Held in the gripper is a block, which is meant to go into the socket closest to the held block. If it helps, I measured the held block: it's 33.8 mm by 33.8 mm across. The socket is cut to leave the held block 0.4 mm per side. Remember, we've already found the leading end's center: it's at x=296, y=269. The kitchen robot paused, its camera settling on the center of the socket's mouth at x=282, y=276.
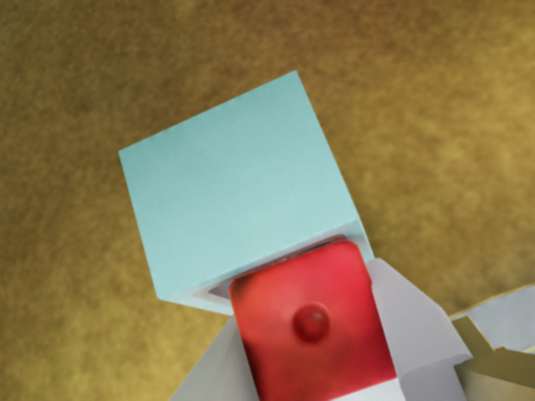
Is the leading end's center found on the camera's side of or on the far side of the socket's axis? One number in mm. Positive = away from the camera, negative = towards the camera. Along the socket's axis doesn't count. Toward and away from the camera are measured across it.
-5

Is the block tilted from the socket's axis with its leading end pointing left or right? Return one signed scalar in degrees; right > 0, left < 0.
1

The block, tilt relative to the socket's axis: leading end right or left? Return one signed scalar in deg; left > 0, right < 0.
-1

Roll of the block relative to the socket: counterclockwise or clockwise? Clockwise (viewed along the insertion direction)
clockwise

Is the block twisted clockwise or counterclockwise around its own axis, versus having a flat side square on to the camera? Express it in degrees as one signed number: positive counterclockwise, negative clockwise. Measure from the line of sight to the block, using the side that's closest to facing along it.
3

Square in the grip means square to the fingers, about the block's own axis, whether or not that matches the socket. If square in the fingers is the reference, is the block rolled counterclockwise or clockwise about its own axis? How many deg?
clockwise, 5°
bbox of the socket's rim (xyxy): [204, 239, 347, 304]
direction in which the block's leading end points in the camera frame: [-0.30, -0.89, 0.35]

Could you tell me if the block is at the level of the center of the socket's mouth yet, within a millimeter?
yes
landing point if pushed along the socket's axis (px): x=295, y=267
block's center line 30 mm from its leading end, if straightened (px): x=337, y=379
